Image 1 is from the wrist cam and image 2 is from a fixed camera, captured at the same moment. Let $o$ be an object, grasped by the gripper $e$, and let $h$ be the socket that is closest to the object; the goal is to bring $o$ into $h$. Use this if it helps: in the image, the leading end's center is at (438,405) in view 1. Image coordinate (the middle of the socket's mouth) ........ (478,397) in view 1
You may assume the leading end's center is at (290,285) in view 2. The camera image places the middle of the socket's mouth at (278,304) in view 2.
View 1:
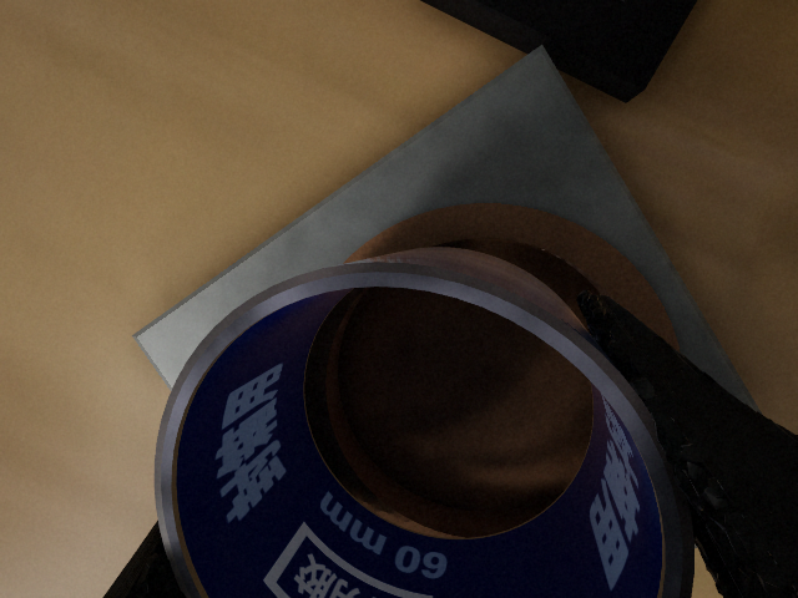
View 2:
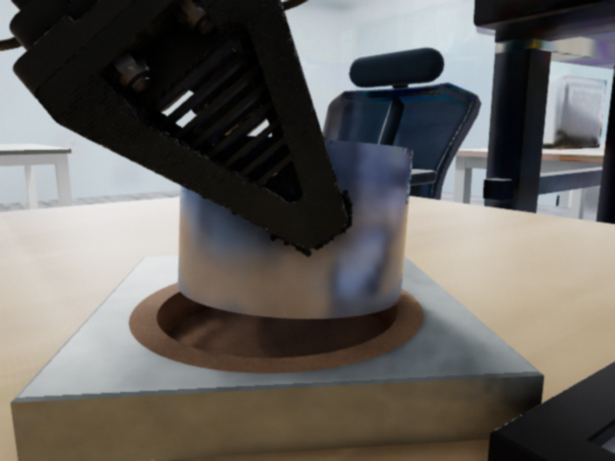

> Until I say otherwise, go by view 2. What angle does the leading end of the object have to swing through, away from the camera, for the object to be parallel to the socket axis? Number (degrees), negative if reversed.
4.2
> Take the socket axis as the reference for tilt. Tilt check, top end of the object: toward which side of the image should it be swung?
Left
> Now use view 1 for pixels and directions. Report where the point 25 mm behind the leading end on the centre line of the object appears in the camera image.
(421,449)
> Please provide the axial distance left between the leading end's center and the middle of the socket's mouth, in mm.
4
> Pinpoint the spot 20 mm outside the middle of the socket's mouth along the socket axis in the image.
(481,430)
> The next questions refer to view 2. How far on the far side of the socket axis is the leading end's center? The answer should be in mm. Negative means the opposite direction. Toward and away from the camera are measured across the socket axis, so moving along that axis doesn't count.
10
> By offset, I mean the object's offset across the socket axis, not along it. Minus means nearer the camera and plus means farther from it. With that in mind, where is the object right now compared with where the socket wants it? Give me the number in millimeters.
+10 mm
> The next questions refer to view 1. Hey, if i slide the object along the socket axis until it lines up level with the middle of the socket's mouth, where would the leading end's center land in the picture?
(439,399)
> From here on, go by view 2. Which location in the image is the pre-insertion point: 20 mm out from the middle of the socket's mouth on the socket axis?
(278,251)
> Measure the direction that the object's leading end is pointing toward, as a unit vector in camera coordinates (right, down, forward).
[-0.06, 0.99, 0.12]
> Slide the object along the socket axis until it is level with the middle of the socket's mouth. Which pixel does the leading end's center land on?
(290,295)
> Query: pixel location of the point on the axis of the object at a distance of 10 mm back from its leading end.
(291,259)
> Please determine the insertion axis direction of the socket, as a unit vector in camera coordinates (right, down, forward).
[0.00, 0.98, 0.20]
